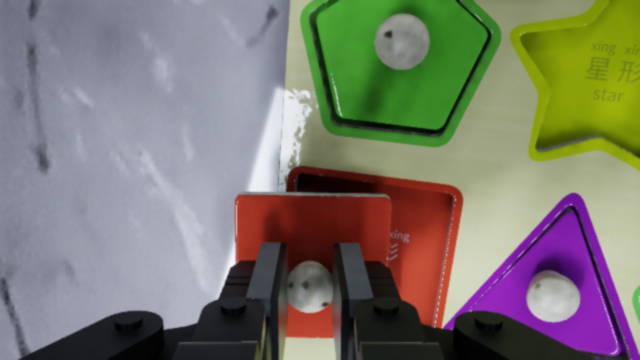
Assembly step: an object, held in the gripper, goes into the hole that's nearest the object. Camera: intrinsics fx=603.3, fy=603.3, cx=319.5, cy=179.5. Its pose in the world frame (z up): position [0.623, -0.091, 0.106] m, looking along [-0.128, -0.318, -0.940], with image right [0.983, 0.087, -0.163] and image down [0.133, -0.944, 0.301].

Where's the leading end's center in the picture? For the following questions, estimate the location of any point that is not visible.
(312, 264)

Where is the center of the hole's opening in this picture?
(365, 255)

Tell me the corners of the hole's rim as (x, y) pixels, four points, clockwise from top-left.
(295, 171), (456, 193), (432, 335), (284, 311)

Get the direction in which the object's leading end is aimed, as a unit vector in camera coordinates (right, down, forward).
[0.00, -0.25, 0.97]

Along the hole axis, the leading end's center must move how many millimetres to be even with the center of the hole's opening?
8.0 mm

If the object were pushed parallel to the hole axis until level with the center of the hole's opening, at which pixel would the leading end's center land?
(316, 252)

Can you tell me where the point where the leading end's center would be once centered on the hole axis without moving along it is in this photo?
(362, 268)

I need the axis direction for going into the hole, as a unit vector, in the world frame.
[0.00, 0.00, -1.00]

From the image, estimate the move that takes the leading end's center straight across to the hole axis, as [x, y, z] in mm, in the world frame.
[14.0, 1.2, 0.0]

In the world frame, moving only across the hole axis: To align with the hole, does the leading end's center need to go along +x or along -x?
+x

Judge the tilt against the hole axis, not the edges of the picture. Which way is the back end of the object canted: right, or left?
It's canted right.

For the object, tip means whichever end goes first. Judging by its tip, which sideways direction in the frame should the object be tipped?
Right

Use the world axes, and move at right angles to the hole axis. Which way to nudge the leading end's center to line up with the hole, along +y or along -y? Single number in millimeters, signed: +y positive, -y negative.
1.2

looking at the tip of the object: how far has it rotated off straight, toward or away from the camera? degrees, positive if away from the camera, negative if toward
+6°

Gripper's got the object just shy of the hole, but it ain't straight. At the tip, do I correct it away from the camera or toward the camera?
Toward

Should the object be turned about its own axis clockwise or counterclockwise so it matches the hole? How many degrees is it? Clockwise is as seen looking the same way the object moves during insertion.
4° clockwise

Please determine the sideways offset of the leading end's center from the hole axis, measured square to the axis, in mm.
14.0
